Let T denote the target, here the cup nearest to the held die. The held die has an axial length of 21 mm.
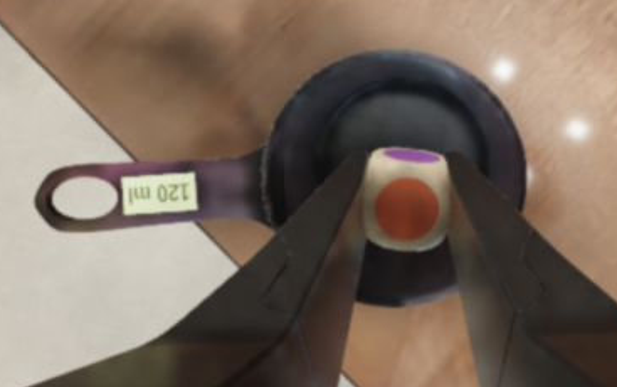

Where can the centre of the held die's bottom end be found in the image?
(407, 183)

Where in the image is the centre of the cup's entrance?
(393, 178)

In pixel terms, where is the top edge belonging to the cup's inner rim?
(393, 50)

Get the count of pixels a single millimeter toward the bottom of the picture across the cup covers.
3.2

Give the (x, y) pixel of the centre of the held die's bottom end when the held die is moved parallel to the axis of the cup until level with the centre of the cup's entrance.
(408, 178)

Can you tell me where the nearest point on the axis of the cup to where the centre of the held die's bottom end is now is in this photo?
(390, 183)

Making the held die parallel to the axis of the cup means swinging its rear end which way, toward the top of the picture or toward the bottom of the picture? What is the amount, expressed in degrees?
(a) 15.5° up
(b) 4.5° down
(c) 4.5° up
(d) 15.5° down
c

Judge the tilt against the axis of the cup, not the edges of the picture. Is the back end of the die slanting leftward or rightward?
It slants rightward.

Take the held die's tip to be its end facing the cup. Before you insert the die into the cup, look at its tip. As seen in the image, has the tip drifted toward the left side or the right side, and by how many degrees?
The left side, 3.4 degrees
